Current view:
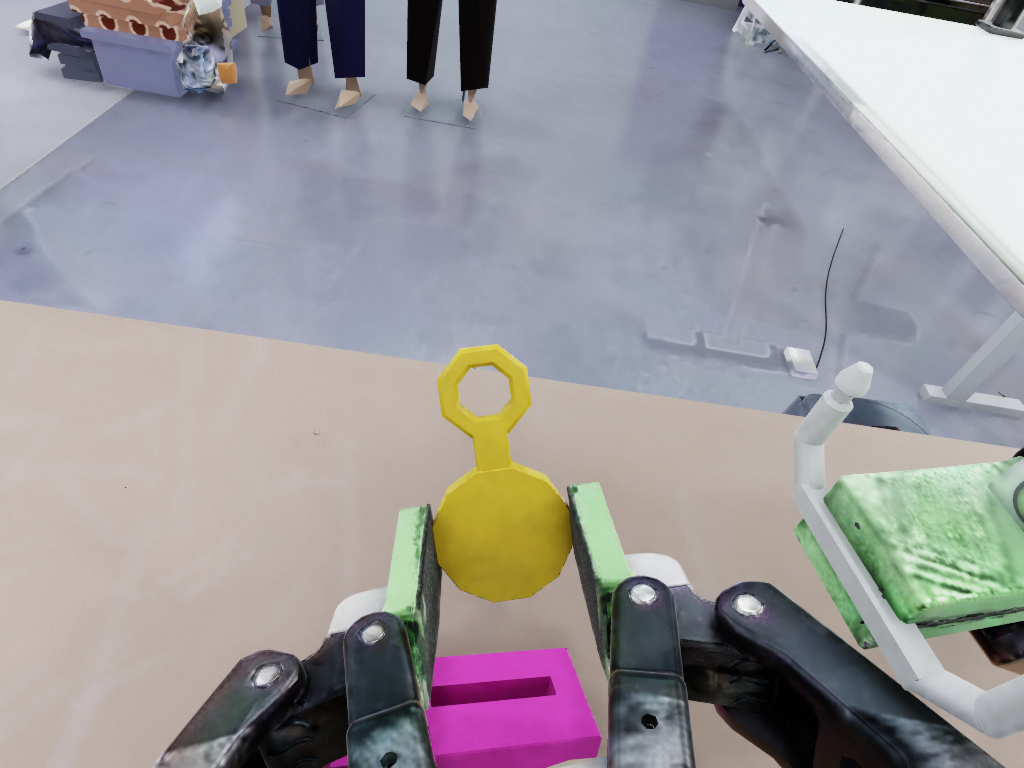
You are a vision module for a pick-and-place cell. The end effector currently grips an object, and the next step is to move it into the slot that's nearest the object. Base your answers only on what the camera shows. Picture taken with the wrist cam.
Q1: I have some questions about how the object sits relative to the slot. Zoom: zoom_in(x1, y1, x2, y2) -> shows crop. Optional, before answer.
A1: zoom_in(210, 218, 760, 768)
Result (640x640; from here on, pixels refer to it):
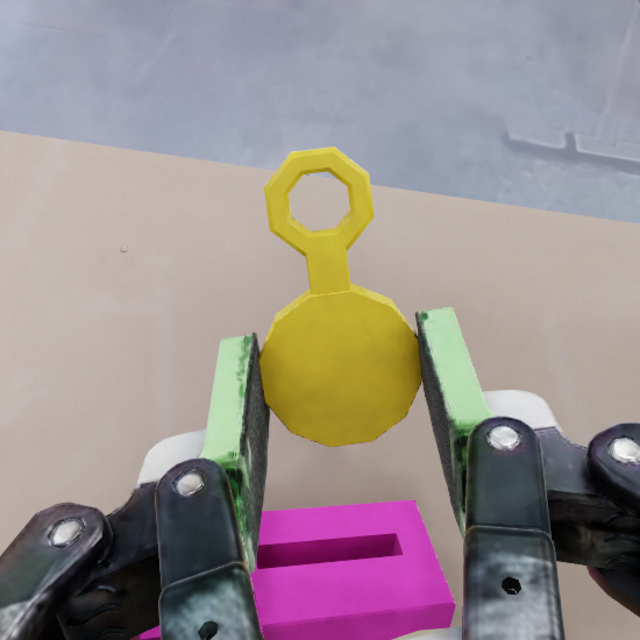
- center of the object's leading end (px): (350,438)
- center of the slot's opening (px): (329,550)
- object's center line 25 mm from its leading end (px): (337,336)
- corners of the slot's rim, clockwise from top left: (254,545), (396,533), (403,555), (257,569)
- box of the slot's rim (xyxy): [254, 533, 403, 569]
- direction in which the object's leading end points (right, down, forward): [0.12, 0.98, 0.15]
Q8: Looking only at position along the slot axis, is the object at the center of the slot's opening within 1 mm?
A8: no
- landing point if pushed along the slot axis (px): (331,548)
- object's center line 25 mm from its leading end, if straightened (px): (366,347)
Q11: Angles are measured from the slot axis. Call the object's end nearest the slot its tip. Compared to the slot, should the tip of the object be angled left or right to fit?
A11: Left.
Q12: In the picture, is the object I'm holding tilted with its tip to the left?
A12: No
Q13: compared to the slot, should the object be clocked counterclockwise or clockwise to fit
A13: counterclockwise
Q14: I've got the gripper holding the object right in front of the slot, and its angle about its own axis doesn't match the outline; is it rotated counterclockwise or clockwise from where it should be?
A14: It's rotated 10° clockwise from where it should be.
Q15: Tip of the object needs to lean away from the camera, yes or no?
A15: Yes
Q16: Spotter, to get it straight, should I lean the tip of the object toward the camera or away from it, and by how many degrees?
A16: Away from the camera, 11°
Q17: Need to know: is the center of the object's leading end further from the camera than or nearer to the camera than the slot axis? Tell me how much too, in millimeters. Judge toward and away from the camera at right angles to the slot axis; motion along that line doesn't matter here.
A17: 1 mm further
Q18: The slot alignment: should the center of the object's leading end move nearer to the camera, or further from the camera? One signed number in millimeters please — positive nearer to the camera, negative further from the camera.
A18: 1
